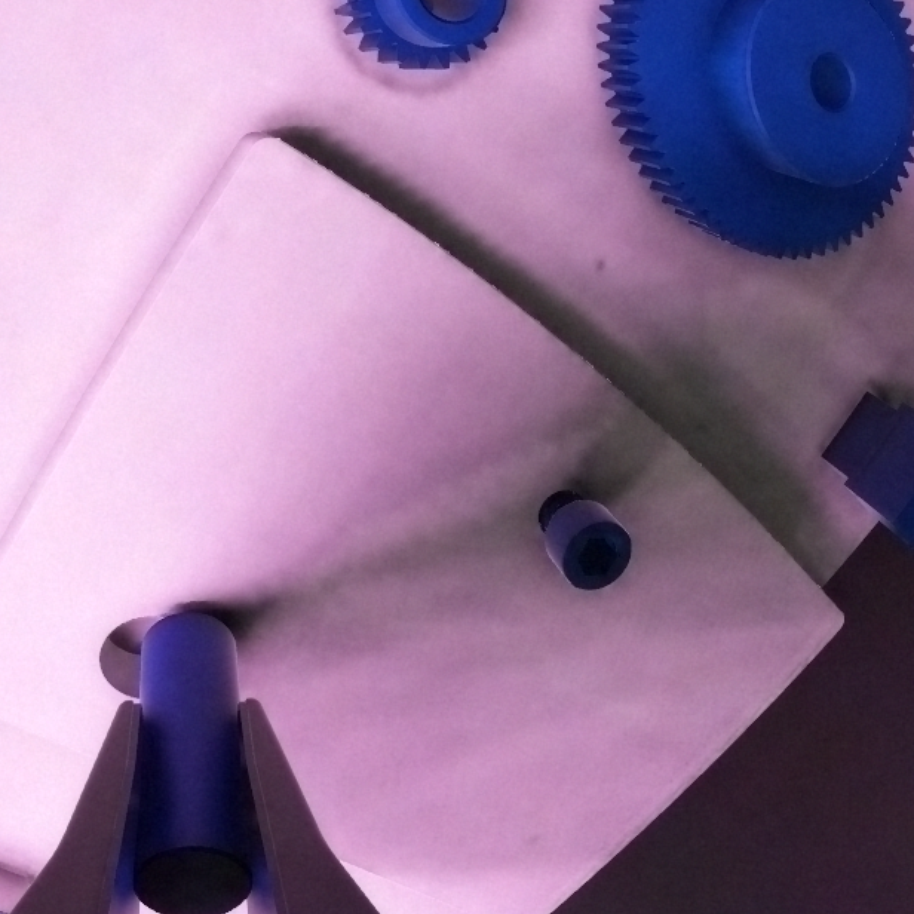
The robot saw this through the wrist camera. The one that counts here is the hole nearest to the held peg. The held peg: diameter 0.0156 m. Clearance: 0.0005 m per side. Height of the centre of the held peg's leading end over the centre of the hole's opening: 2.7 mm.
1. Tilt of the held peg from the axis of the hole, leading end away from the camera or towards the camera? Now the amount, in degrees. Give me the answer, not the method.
Towards, 4°
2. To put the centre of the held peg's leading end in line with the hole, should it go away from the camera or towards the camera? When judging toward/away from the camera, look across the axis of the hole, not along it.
Away
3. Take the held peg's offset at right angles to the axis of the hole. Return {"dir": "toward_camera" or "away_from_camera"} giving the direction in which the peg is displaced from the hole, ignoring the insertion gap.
{"dir": "toward_camera"}
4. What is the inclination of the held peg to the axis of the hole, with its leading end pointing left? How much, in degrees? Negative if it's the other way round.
-3
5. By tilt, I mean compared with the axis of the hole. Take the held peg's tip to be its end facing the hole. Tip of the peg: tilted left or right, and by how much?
Right by 3°
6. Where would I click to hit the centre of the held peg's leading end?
(188, 648)
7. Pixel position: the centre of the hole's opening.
(149, 659)
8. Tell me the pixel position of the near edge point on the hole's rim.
(145, 616)
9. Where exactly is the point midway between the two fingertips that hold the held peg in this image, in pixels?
(185, 712)
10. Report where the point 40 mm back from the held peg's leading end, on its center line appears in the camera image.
(192, 834)
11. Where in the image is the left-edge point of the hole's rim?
(99, 664)
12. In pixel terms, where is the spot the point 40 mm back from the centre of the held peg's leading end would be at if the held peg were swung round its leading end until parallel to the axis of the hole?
(209, 817)
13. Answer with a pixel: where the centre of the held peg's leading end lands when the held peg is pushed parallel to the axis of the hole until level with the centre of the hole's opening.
(187, 639)
